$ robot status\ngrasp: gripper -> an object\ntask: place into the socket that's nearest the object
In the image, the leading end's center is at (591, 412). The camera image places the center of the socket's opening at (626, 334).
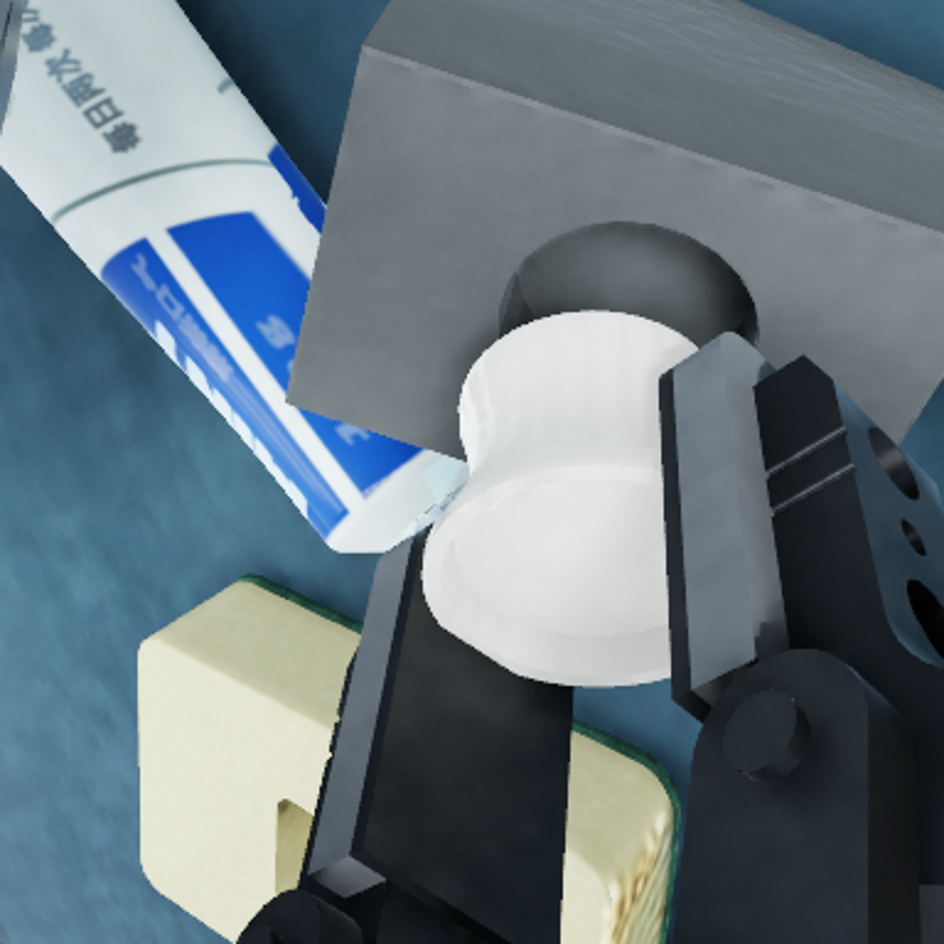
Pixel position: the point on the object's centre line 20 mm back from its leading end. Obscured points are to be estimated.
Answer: (595, 568)
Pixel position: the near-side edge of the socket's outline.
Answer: (645, 222)
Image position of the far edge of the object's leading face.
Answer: (576, 500)
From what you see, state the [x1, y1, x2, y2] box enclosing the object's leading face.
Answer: [459, 310, 725, 501]
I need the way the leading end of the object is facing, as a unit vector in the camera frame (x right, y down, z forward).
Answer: [0.06, -0.66, 0.75]
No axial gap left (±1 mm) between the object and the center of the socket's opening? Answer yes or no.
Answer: no
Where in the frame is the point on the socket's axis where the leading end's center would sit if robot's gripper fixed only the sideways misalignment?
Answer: (613, 421)
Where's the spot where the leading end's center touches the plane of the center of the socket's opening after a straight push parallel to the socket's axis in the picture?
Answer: (606, 326)
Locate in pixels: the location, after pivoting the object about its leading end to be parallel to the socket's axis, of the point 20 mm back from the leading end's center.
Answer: (566, 552)
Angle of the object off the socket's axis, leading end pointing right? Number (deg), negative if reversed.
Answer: -8
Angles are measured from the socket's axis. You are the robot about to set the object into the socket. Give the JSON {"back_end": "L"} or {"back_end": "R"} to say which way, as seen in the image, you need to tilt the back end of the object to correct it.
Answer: {"back_end": "L"}
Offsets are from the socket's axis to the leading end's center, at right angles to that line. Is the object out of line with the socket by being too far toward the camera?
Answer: Yes
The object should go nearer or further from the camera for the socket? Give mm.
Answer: Further, 0.6 mm.
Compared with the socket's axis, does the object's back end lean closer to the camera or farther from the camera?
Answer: farther
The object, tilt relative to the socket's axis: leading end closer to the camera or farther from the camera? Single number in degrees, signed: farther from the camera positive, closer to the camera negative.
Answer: -5
